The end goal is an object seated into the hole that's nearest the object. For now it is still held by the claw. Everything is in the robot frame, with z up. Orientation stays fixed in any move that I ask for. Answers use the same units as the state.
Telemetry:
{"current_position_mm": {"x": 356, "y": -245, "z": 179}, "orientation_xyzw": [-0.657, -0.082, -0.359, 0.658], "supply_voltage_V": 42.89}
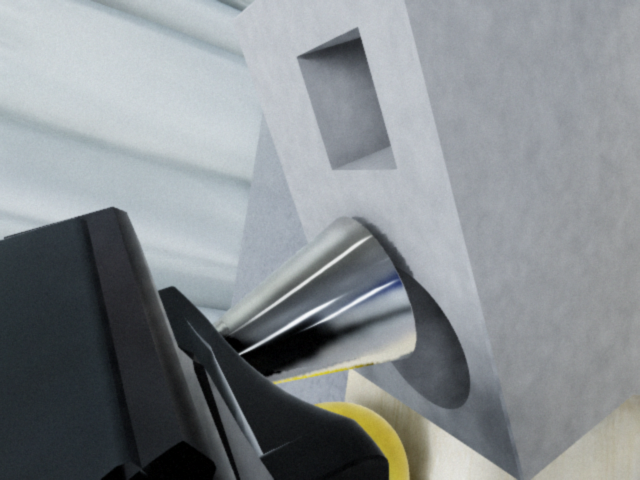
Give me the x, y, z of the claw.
{"x": 356, "y": -245, "z": 179}
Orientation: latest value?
[-0.657, -0.082, -0.359, 0.658]
